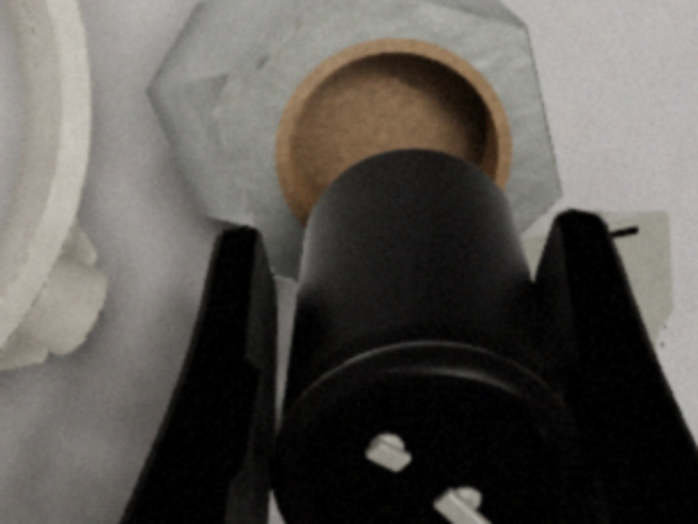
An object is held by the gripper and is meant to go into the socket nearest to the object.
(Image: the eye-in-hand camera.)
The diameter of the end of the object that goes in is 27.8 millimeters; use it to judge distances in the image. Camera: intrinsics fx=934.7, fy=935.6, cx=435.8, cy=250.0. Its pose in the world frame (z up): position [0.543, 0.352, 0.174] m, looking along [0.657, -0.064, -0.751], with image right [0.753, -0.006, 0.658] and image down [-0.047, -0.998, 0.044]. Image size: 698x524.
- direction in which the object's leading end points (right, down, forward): [-0.05, -0.52, 0.85]
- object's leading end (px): [412, 240]
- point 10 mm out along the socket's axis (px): [399, 179]
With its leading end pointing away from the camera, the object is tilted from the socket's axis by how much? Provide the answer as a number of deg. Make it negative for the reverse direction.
-7
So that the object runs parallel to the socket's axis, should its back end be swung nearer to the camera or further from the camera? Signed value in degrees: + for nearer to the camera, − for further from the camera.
7
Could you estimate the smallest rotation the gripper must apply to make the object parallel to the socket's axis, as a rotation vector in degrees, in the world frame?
[-7, 2, -4]
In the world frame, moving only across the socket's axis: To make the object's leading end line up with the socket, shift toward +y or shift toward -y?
+y
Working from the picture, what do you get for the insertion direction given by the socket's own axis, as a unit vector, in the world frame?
[0.54, 0.34, -0.77]
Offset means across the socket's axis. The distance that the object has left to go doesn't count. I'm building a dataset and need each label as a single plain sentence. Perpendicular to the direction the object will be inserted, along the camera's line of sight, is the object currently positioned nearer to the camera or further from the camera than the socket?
It is positioned further from the camera.
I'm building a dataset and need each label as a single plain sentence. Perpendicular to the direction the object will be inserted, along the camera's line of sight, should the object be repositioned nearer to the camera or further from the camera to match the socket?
It should be repositioned nearer to the camera.
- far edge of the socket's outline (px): [414, 251]
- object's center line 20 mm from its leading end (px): [417, 330]
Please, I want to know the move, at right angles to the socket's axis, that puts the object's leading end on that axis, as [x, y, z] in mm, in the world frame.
[-2.0, 5.1, 0.9]
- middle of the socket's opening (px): [394, 157]
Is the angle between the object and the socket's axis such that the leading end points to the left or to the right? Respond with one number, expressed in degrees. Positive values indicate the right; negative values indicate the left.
4
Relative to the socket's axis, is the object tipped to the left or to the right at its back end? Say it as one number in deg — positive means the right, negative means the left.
-4
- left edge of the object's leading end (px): [309, 257]
